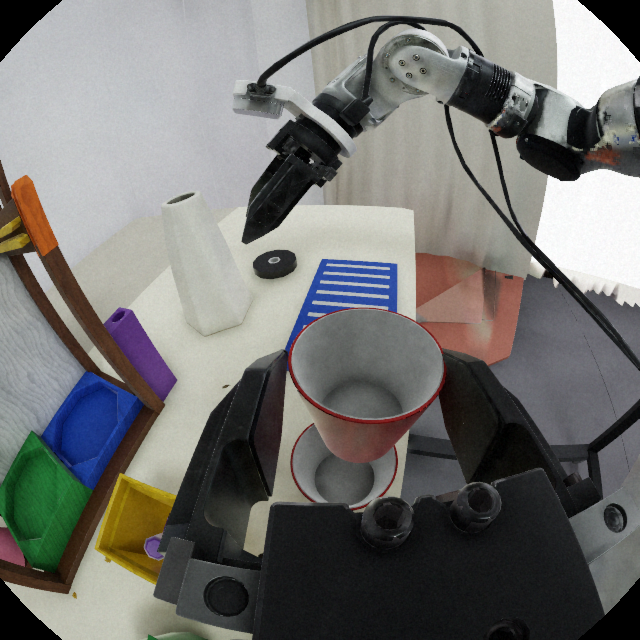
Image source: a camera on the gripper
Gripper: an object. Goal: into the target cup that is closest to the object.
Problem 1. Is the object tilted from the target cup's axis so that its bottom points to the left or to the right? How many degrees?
left, 2°
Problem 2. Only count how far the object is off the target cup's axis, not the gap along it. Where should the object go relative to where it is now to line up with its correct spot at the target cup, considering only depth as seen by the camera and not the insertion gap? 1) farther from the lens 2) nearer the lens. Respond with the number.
2
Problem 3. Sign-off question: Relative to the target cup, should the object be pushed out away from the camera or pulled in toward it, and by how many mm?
In toward the camera, 10 mm
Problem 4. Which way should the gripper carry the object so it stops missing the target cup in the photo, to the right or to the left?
It should carry it to the left.
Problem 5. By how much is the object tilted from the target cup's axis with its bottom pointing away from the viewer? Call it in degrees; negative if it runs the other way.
-5
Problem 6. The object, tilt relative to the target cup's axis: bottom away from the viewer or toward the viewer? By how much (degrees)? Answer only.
toward, 5°
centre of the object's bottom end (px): (359, 429)
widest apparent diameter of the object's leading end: 76 px
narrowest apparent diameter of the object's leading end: 64 px
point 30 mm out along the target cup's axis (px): (343, 435)
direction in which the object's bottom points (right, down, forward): [0.04, 0.79, 0.62]
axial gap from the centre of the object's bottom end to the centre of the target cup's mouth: 16 mm
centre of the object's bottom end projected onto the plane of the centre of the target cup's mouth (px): (358, 441)
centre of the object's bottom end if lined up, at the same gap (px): (343, 448)
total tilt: 5°
